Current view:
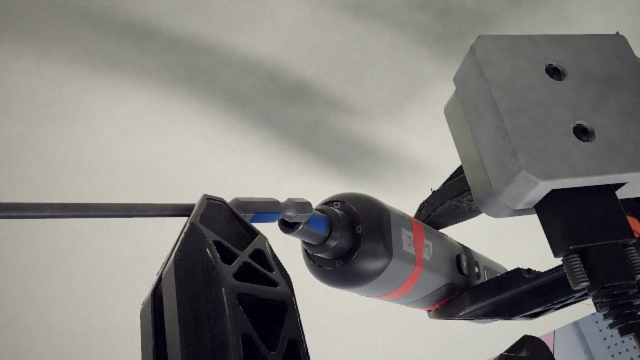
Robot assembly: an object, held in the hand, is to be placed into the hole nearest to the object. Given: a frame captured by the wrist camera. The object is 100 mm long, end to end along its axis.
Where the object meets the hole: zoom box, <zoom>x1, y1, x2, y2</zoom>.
<zoom>210, 120, 380, 290</zoom>
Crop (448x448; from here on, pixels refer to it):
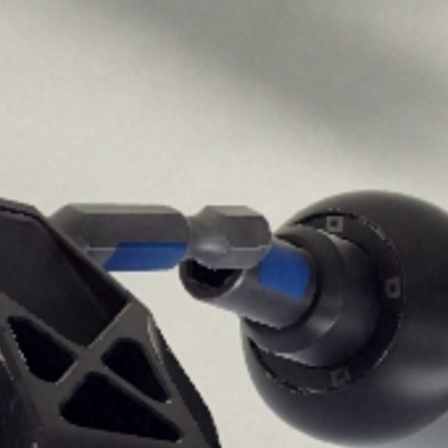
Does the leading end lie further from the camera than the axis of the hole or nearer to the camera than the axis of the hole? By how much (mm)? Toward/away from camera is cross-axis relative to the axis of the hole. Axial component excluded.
7.6 mm nearer
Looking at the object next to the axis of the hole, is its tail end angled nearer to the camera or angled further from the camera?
Further
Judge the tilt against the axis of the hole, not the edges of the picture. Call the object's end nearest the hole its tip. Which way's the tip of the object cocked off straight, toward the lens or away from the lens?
Toward
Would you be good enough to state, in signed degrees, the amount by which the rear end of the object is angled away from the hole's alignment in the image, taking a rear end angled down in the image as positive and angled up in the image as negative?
+17°
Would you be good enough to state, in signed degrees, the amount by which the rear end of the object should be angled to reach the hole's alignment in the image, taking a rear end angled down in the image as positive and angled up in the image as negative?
-17°
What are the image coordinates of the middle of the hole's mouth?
x=211, y=258
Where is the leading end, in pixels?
x=255, y=236
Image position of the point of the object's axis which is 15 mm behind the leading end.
x=150, y=237
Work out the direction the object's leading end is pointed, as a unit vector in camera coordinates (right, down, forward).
[0.73, 0.03, 0.68]
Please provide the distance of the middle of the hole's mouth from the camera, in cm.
19.8 cm
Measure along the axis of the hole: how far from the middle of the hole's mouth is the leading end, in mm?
3.7 mm
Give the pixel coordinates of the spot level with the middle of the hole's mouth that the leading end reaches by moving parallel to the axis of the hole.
x=273, y=244
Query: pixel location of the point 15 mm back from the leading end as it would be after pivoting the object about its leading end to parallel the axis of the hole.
x=176, y=203
